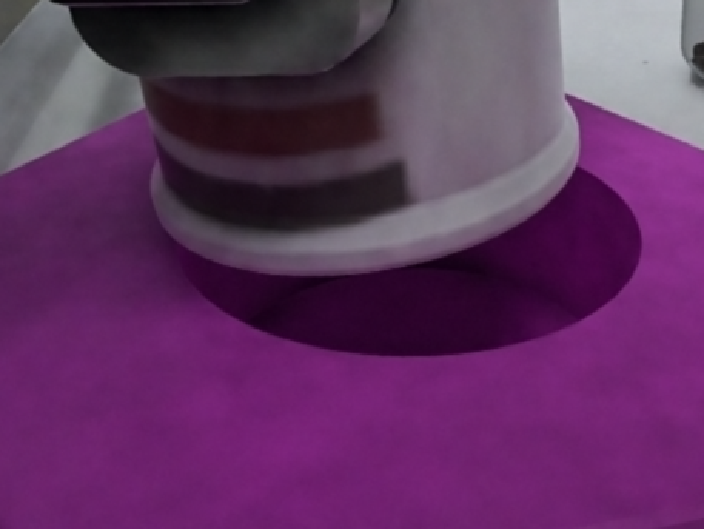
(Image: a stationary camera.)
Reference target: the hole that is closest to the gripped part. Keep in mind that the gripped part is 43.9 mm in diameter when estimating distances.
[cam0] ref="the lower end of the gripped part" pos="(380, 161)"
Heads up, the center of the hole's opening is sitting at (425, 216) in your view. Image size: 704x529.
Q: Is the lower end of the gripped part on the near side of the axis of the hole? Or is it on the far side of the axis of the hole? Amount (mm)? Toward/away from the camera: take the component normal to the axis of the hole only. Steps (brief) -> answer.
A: Leading end at (380, 161), hole at (425, 216)
Gap along the axis ≈ 5.3 mm
Pushed straight in, it lands at (379, 204)
Its miss has a component of 12.1 px to the far side
Scale that way ≈ 4.28 px/mm
Offset = 12.1 / 4.28 = 2.8 mm
Answer: 2.8 mm to the far side

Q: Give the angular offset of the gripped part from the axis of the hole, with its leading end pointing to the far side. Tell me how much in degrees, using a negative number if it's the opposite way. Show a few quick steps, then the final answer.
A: If it were straight, the gripped part would be seen about 65° from end-on
It's seen about 63° from end-on
Its upper end leans 65 - 63 = 2° to the near side, so its leading end points to the far side
Answer: 2

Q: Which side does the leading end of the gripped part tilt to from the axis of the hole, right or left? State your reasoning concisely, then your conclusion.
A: Leading end at (380, 161)
10 mm back along its center line: (368, 77)
If it were straight, that would be at (383, 76)
The difference has a component of 14.8 px left
At about 9.88 px/mm, that's 14.8 / 9.88 = 1.5 mm
Its upper end leans asin(1.5 / 10) = 9° that way, so its leading end points right
Answer: Right

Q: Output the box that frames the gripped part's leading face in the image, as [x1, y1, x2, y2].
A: [157, 84, 579, 282]

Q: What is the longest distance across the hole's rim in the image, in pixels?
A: 464

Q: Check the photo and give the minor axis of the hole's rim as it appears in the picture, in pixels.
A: 225

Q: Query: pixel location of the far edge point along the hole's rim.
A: (424, 130)
